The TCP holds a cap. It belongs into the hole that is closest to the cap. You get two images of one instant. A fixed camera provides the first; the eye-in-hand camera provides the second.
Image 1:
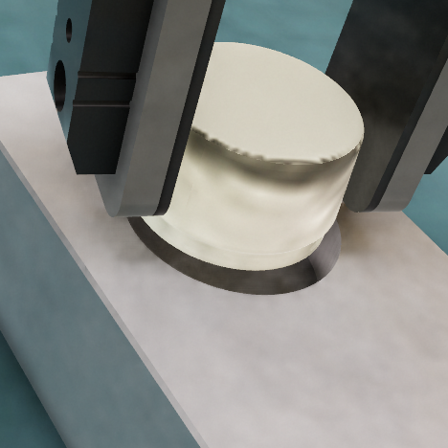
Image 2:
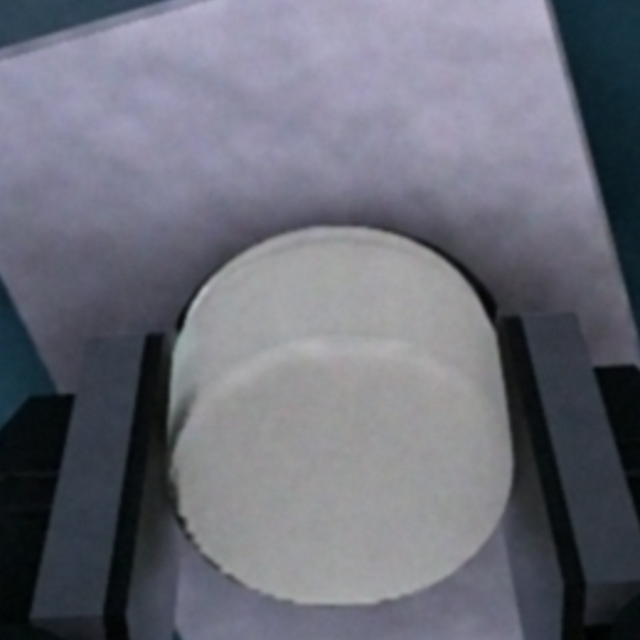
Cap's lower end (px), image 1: [228, 200]
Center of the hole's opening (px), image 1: [233, 212]
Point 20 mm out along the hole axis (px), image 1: [271, 102]
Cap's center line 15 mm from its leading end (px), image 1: [254, 119]
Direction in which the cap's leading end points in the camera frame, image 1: [-0.24, 0.78, 0.57]
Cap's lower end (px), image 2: [336, 357]
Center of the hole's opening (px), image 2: [340, 371]
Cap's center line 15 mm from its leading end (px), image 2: [340, 456]
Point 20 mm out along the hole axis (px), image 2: [347, 509]
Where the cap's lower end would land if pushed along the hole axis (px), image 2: [336, 353]
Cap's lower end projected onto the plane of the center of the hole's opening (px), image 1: [227, 203]

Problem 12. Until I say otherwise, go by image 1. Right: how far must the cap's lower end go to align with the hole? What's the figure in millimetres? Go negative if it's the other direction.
1

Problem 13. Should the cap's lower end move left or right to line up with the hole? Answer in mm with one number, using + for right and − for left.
1

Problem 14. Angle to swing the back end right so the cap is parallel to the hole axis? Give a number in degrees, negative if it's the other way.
1

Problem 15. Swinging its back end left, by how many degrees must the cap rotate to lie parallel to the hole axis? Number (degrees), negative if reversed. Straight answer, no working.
-1

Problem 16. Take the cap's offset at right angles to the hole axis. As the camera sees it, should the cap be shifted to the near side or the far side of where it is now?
the near side

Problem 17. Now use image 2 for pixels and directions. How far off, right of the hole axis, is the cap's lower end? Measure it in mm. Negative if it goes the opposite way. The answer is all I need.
0

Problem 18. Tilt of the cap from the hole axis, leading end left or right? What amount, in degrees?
0 deg
